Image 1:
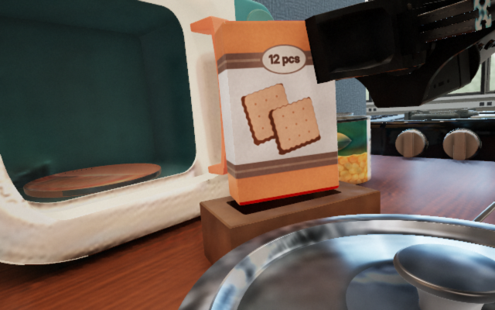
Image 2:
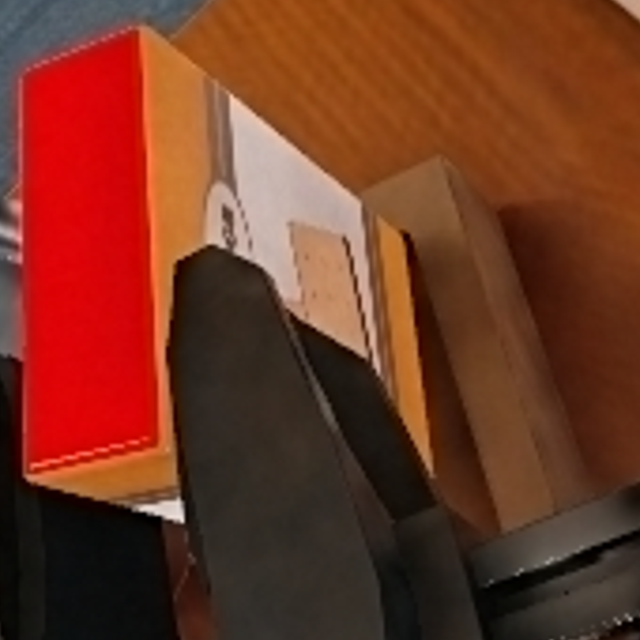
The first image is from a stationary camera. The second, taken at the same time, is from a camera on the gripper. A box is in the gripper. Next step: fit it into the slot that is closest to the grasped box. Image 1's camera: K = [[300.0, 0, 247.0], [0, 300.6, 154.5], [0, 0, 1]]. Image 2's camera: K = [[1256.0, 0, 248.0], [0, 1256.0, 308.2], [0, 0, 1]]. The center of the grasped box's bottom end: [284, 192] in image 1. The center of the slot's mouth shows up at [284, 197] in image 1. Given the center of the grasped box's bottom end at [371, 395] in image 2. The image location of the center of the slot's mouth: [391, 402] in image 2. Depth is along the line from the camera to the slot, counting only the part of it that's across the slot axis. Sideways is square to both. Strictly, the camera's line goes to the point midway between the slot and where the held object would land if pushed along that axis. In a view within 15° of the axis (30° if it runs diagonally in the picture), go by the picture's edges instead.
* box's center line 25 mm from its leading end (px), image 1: [280, 138]
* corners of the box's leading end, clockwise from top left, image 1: [229, 196], [320, 181], [340, 189], [239, 207]
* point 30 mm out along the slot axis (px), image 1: [281, 133]
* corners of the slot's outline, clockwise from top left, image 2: [291, 280], [408, 227], [507, 544], [372, 589]
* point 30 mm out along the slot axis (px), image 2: [302, 357]
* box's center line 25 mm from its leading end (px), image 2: [295, 355]
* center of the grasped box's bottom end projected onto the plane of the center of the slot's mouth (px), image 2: [378, 398]
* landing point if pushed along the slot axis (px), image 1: [284, 198]

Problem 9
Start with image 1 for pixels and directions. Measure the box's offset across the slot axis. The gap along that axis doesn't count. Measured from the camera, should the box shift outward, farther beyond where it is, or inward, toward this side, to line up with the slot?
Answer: Outward

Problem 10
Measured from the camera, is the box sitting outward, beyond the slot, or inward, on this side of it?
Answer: Inward

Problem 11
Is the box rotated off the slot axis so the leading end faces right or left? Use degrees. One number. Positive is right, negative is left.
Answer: +1

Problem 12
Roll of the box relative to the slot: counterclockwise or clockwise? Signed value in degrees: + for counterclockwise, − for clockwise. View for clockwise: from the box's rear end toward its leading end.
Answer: -9

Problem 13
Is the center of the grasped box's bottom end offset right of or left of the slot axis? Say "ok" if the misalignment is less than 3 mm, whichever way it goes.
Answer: ok

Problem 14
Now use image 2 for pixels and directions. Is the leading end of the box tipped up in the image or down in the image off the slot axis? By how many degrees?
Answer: 1° down
